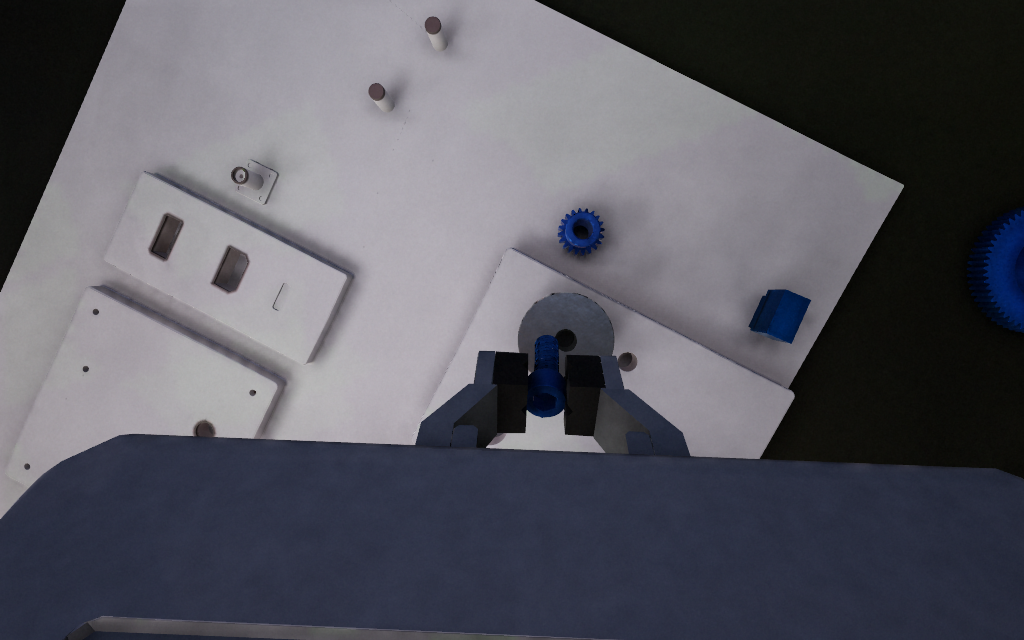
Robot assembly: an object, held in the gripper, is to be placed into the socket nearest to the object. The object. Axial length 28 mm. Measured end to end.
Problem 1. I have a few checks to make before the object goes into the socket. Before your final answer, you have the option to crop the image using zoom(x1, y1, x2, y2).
zoom(480, 310, 620, 450)
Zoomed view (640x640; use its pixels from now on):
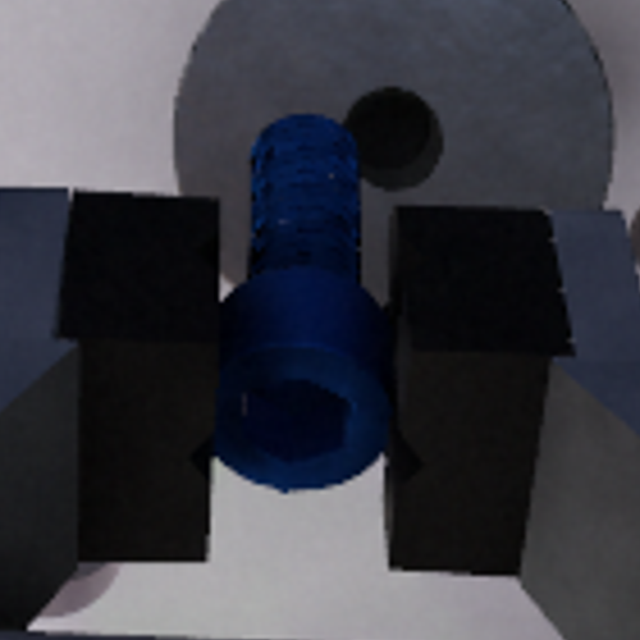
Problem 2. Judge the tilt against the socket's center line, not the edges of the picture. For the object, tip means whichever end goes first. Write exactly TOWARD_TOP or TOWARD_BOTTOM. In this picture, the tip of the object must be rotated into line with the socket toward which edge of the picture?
TOWARD_BOTTOM
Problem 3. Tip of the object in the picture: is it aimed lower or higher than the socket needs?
higher
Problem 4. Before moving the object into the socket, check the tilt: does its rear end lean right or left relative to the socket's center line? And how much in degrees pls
left, 1.2 degrees
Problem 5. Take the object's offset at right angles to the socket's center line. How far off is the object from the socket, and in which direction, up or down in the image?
2.4 mm up
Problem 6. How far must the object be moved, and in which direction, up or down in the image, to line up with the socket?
2.4 mm down
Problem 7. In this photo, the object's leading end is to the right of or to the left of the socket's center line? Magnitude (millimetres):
left, 8.0 mm
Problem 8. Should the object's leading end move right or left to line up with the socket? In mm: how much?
right, 8.0 mm
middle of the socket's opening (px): (392, 139)
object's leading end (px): (304, 152)
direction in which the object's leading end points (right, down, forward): [0.07, -0.57, 0.82]
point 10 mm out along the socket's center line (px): (398, 150)
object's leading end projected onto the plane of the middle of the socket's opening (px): (300, 111)
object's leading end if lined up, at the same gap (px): (415, 185)
